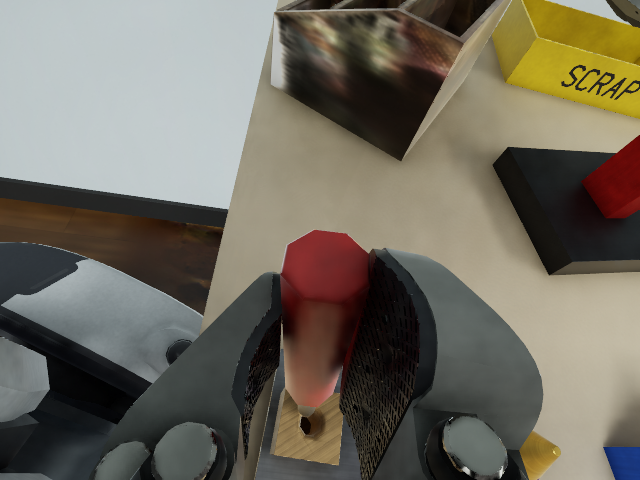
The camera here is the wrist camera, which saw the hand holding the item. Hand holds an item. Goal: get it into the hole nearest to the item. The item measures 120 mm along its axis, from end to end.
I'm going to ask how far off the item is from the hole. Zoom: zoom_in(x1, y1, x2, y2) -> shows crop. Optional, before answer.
zoom_in(270, 370, 370, 470)
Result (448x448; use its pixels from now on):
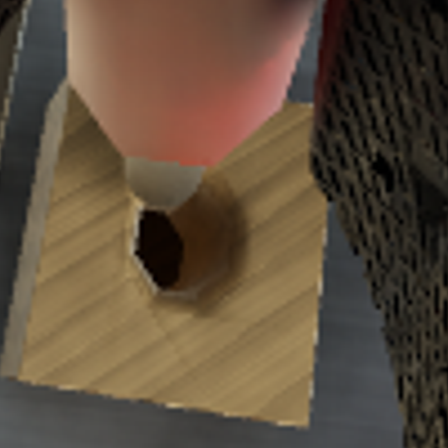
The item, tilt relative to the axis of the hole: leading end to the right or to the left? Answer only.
right
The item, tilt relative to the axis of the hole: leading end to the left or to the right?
right
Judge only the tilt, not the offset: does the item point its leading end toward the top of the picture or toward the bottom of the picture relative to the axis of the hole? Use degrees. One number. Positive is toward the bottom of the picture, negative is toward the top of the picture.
+7
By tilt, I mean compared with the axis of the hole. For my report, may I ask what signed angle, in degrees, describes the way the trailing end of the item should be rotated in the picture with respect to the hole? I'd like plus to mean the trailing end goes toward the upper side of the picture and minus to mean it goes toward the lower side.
-7°
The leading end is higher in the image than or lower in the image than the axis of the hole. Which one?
higher
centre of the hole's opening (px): [186, 237]
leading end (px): [163, 165]
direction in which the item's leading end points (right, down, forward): [-0.07, 0.63, 0.77]
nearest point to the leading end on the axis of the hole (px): [189, 235]
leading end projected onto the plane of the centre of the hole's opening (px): [160, 167]
